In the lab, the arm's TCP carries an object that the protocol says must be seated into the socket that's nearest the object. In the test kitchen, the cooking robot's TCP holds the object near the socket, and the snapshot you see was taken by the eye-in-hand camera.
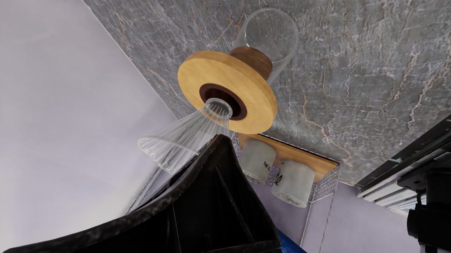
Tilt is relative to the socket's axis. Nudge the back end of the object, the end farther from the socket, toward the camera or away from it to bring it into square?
Away from it
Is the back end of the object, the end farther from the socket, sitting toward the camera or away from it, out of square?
Toward the camera
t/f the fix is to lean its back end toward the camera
false
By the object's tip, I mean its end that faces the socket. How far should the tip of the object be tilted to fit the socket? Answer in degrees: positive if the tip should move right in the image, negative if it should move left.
+3°
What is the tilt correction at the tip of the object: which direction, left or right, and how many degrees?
Right, 3°
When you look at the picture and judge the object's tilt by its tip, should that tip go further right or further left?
The tip should go further right.
